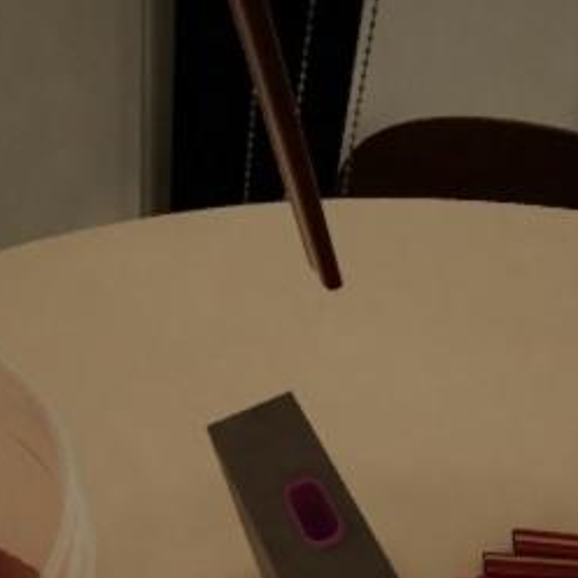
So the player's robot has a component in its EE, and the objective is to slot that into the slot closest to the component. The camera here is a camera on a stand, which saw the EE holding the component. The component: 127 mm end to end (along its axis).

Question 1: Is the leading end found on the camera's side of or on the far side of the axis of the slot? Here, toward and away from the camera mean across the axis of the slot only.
far side

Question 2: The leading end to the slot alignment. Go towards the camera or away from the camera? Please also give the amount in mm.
towards, 8.9 mm

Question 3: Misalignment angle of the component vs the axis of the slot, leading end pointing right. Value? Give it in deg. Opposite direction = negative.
4

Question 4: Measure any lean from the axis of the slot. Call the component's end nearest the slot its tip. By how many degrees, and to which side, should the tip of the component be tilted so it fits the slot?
4° to the left

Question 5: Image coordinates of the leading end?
[324, 271]

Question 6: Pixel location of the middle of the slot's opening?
[313, 511]

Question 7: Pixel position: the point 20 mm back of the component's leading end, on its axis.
[263, 57]

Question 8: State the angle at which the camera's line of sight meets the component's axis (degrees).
52 deg

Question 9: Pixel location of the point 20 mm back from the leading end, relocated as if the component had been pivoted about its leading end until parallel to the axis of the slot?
[283, 51]

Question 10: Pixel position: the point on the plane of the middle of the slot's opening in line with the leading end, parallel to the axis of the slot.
[356, 435]
